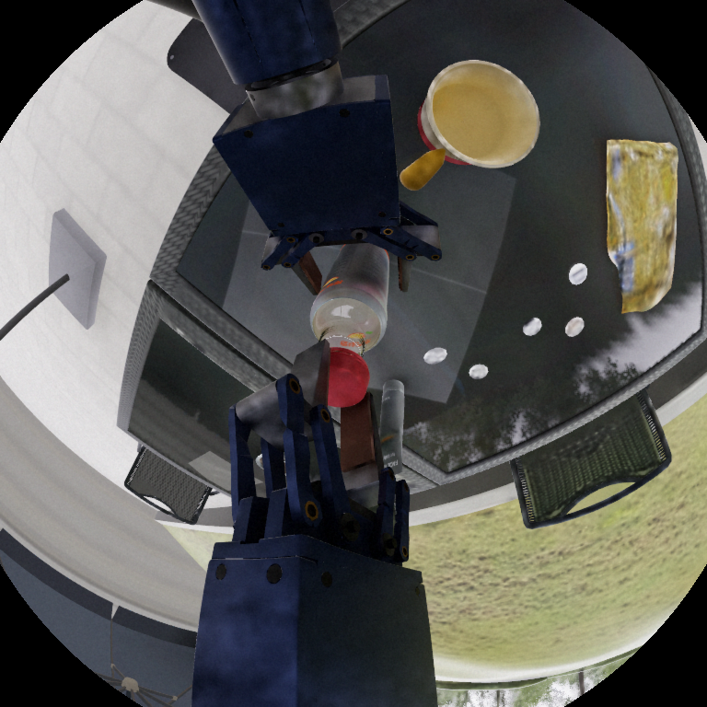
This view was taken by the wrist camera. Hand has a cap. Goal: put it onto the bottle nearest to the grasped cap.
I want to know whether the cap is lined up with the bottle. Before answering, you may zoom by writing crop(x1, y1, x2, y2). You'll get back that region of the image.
crop(280, 300, 390, 410)
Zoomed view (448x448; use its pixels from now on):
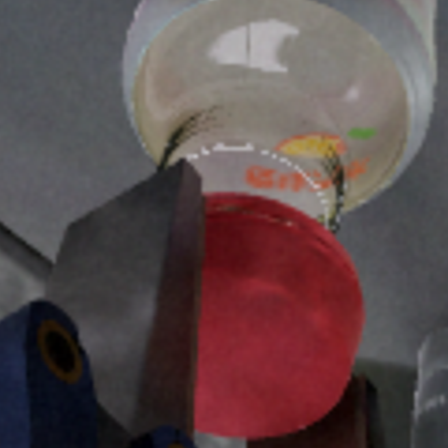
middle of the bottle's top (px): [243, 216]
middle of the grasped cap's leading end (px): [242, 279]
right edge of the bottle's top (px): [332, 238]
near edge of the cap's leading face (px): [264, 191]
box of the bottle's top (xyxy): [155, 142, 333, 283]
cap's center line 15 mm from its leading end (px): [226, 349]
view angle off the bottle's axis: 41.2°
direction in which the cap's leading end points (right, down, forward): [0.12, -0.65, 0.75]
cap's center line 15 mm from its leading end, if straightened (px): [226, 348]
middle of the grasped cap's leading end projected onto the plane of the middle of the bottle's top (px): [254, 231]
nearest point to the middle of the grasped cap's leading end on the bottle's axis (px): [231, 264]
